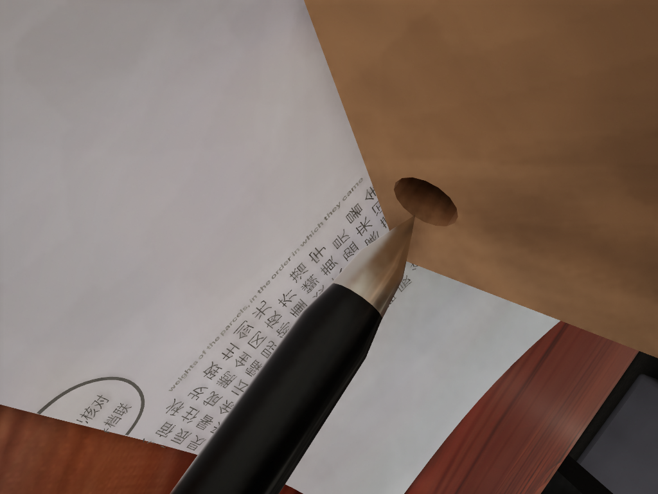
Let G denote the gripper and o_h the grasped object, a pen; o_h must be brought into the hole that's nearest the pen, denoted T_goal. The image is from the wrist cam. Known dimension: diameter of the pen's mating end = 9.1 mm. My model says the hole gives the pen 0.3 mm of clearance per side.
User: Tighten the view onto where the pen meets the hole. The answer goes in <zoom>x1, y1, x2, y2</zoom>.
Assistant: <zoom>260, 110, 570, 420</zoom>
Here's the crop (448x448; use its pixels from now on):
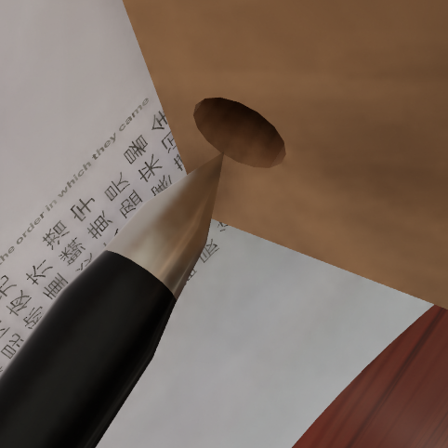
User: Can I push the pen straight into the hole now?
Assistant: Yes. It's lined up and straight, so guide it straight in.
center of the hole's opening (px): [238, 134]
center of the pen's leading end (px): [224, 151]
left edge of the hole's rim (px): [194, 106]
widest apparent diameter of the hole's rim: 102 px
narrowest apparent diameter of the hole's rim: 53 px
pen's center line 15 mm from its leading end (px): [138, 278]
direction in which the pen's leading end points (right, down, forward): [0.57, -0.77, 0.30]
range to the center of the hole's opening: 6.4 cm
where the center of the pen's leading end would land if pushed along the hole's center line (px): [235, 134]
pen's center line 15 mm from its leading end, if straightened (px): [140, 278]
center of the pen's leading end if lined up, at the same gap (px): [227, 150]
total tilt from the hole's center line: 2°
